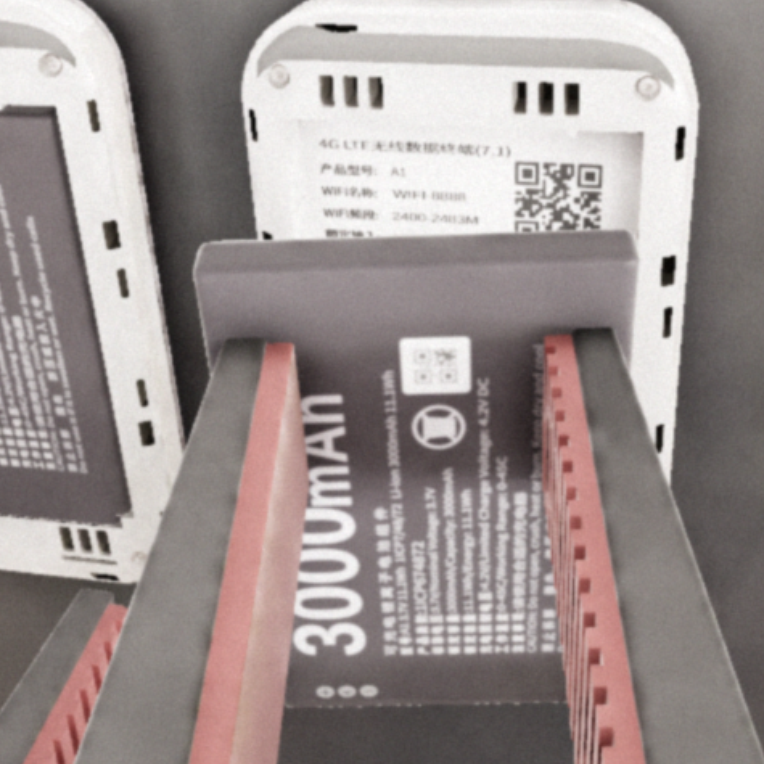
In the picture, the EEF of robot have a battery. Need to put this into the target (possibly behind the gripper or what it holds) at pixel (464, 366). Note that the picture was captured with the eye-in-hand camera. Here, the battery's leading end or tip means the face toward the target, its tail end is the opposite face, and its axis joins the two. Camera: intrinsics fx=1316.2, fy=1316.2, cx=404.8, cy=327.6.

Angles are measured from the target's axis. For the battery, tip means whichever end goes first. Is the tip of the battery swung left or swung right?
It's swung left.
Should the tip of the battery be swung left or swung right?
It should be swung right.
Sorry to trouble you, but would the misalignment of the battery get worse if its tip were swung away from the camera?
No
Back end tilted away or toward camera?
away
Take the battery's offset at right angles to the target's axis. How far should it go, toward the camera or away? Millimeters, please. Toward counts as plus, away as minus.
-2.8 mm
